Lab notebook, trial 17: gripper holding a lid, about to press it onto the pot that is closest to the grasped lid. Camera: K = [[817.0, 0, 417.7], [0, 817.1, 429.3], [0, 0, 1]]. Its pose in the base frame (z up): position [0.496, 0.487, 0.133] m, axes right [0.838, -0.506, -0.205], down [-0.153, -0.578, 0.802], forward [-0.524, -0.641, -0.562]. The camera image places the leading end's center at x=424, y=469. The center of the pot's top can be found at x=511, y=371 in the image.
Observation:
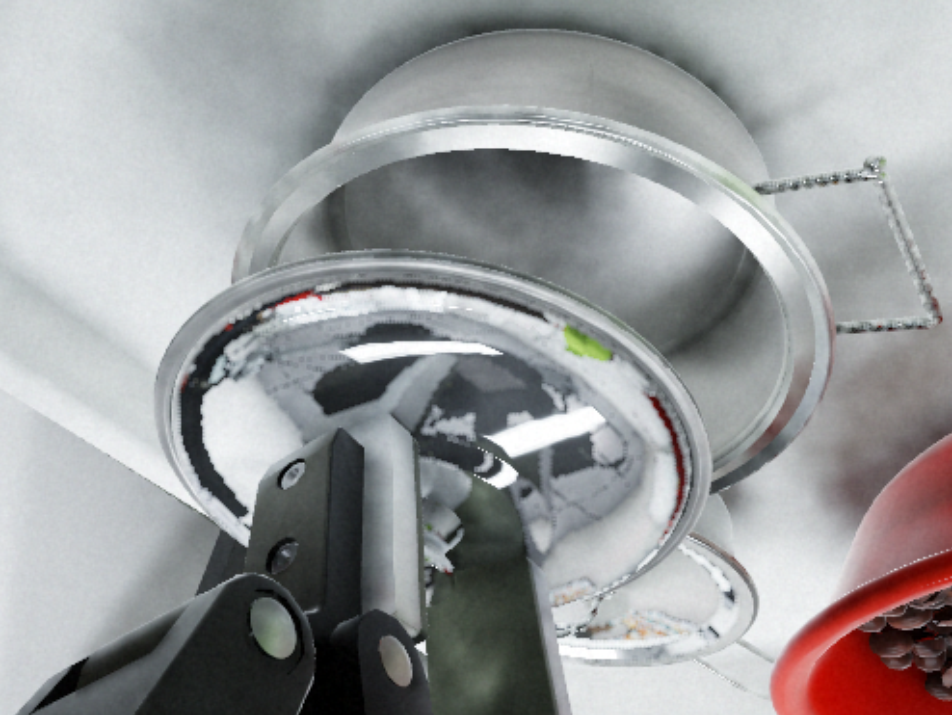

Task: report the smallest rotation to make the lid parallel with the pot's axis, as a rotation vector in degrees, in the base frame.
[3, -6, 0]

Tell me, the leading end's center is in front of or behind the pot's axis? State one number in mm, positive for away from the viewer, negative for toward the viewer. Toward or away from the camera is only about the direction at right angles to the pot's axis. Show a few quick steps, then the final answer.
Leading end at x=424, y=469, pot at x=511, y=371
Gap along the axis ≈ 16.9 mm
Pushed straight on, it lands at x=442, y=394
Its miss has a component of 37.2 px away from the viewer
Scale that way ≈ 3.43 px/mm
Offset = 37.2 / 3.43 = 10.8 mm
Answer: 10.8

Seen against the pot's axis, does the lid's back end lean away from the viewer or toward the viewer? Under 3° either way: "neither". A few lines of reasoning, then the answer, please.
Leading end at x=424, y=469
10 mm back along its center line: x=415, y=516
If it were straight, that would be at x=412, y=518
The difference has a component of 2.9 px toward the viewer
At about 2.84 px/mm, that's 2.9 / 2.84 = 1.0 mm
Its back end leans asin(1.0 / 10) = 6° that way, so its leading end points away from the viewer
Answer: Toward

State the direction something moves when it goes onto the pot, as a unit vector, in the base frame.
[0.00, 0.00, -1.00]

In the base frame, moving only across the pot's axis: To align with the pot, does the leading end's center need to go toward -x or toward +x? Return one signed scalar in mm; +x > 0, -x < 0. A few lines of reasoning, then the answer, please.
Move to the right ≈ 11.3 mm, along [0.82, -0.58, 0.00]
Move away from the viewer ≈ -10.9 mm, along [-0.58, -0.82, 0.00]
x: 11.3 × 0.82 + -10.9 × -0.58 = 15.6 mm
Answer: 15.6

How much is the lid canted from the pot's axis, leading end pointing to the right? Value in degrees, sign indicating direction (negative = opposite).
-3

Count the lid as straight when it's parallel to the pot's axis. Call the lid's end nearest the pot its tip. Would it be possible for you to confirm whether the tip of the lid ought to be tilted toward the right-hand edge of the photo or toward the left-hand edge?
It ought to be tilted toward the right-hand edge.

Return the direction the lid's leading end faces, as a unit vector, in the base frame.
[-0.10, -0.06, -0.99]

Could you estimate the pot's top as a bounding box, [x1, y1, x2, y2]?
[230, 109, 836, 520]

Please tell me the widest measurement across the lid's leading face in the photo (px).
559

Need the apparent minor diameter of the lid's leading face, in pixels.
350

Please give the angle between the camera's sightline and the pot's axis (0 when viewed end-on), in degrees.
50

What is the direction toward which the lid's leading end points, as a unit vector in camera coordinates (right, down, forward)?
[0.15, -0.75, 0.64]
